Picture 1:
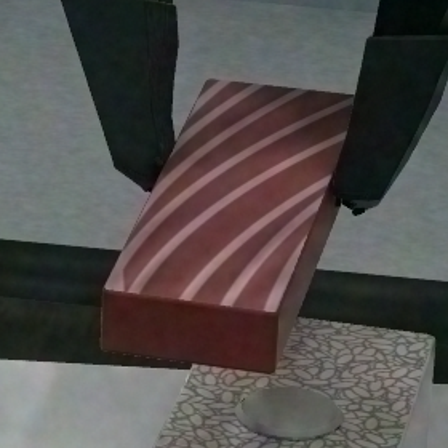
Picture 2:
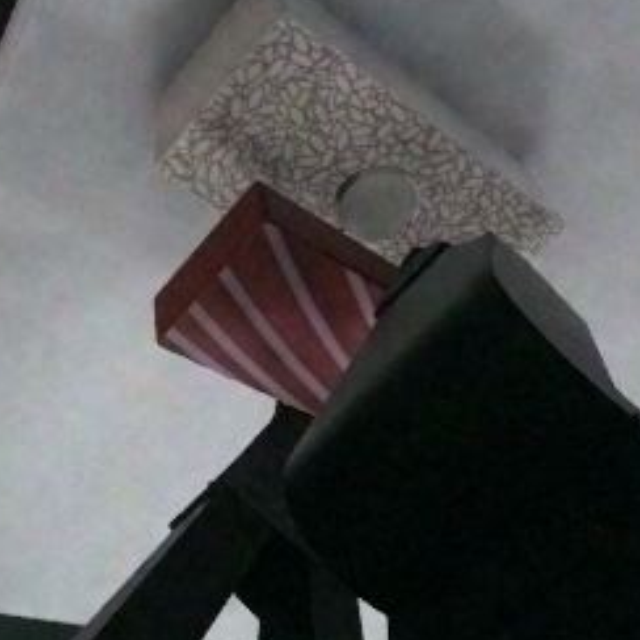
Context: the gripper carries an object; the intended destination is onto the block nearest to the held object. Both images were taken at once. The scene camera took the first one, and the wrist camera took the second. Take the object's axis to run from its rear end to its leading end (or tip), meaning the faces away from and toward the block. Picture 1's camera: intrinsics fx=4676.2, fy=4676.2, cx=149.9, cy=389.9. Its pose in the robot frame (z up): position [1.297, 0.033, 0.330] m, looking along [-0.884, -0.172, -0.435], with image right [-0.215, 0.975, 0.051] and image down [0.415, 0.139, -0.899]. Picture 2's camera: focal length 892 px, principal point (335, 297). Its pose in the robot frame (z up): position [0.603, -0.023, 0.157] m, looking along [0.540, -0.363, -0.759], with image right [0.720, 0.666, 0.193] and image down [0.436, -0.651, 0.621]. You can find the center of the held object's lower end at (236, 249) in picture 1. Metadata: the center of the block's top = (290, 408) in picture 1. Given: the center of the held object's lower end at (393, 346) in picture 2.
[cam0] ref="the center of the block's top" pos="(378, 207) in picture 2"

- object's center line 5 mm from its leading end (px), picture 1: (237, 218)
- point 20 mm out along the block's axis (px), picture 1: (299, 284)
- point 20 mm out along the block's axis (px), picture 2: (407, 276)
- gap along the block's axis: 25.9 mm
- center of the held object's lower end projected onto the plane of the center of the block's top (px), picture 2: (359, 251)
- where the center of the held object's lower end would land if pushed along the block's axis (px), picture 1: (225, 410)
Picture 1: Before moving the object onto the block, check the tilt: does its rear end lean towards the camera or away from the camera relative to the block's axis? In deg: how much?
towards, 1.6°
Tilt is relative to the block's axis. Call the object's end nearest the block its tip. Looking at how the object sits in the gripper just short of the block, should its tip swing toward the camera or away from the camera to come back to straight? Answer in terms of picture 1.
Its tip should swing 1.6° toward the camera.
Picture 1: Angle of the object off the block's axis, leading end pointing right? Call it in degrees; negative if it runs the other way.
0.7
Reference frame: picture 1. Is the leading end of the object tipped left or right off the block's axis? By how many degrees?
right, 0.7°
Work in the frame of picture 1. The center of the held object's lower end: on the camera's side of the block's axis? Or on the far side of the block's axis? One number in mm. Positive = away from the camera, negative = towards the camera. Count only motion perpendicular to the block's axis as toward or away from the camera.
-2.2
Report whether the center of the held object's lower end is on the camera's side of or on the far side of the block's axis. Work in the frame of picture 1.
camera's side
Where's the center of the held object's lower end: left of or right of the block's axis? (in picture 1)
left
